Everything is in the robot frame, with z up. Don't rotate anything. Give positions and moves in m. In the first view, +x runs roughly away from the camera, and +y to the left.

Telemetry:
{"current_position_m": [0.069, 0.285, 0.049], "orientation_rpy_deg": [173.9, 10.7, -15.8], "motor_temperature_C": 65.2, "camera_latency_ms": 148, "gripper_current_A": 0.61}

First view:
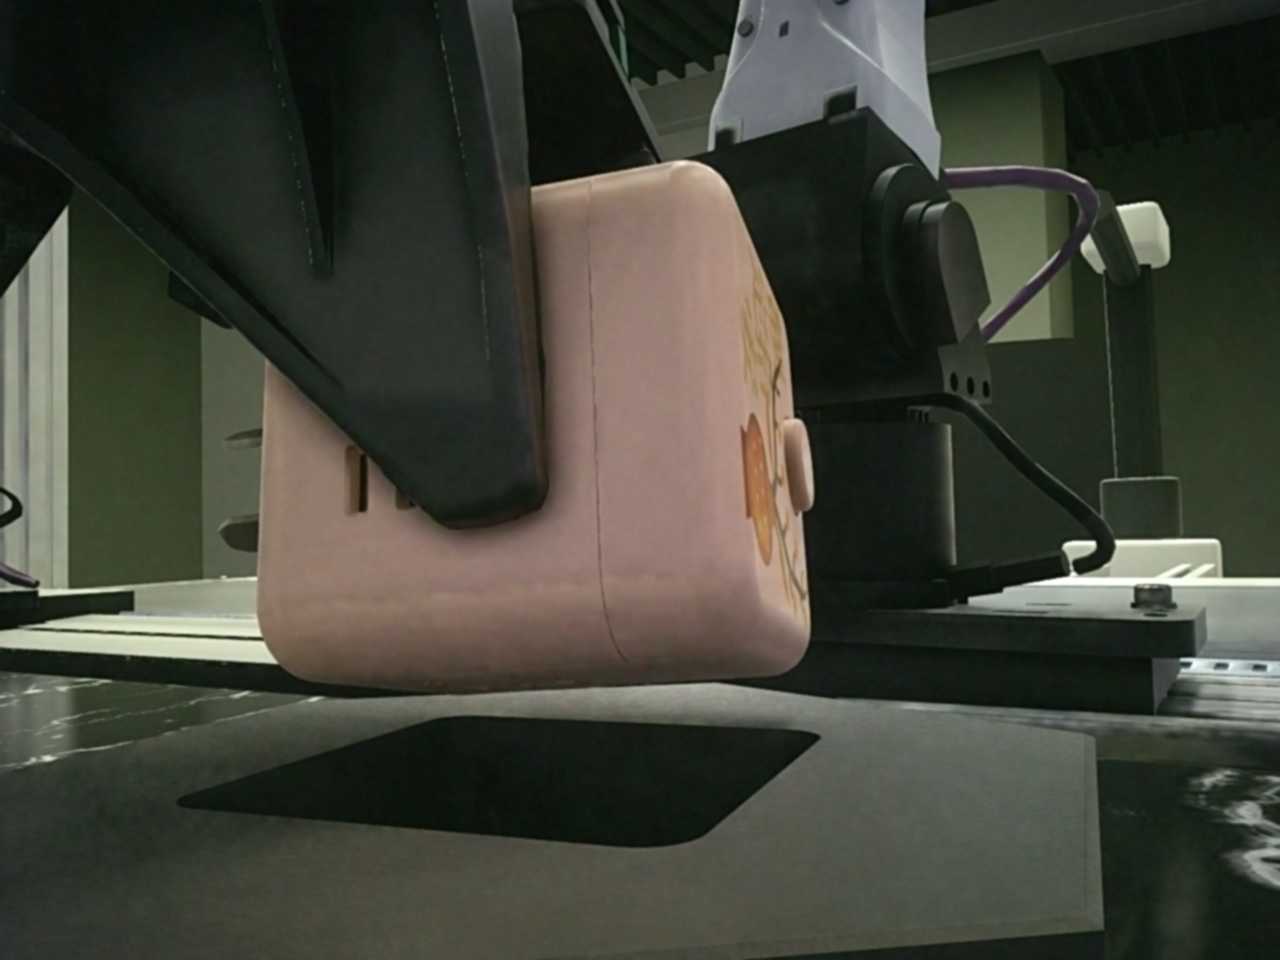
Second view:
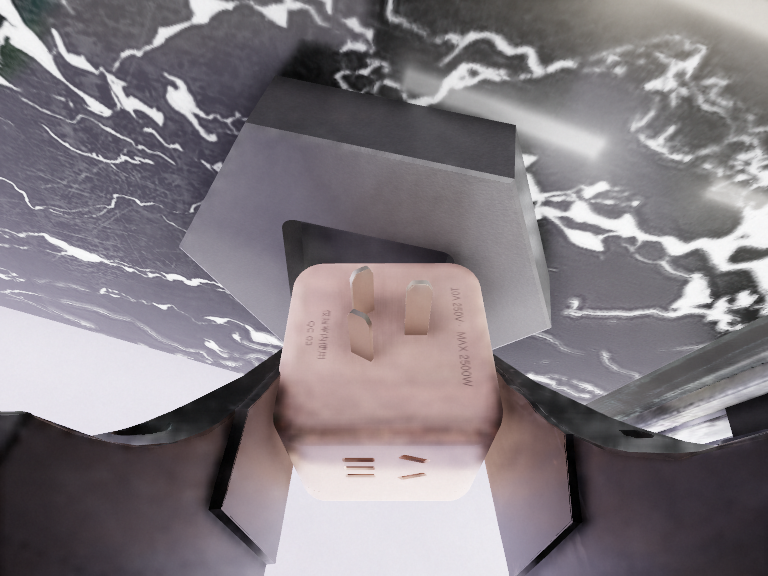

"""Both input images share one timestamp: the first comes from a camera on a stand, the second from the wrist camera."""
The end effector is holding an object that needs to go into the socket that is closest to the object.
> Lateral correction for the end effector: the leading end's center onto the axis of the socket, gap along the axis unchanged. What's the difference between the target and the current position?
[-0.010, 0.004, 0.000]
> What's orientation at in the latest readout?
[173.9, 10.7, -15.8]
